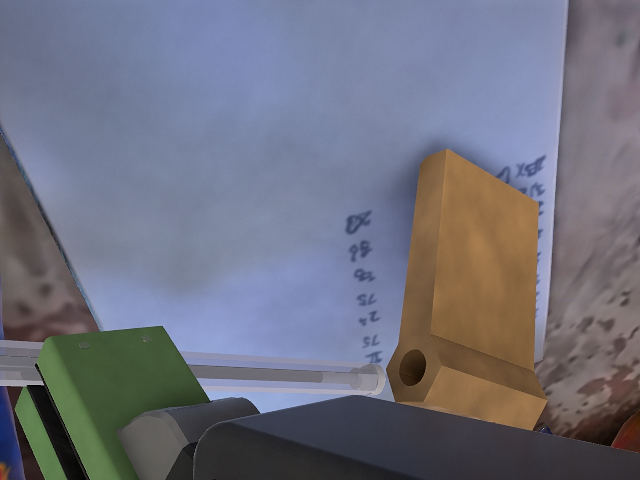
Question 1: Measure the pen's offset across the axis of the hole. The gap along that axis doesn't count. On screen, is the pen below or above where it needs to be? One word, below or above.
below
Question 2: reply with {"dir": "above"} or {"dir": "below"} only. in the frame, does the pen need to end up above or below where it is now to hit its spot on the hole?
{"dir": "above"}
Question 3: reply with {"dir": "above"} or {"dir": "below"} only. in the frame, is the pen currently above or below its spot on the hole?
{"dir": "below"}
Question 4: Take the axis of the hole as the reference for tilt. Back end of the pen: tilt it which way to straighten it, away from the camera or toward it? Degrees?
Away from the camera, 2°
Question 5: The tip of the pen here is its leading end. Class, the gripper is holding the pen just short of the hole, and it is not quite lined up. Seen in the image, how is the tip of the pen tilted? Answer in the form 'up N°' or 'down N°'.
up 10°
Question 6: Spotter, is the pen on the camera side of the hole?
No
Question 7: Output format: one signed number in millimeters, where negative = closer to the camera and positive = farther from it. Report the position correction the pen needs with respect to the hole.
-2
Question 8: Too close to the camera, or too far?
Too far.
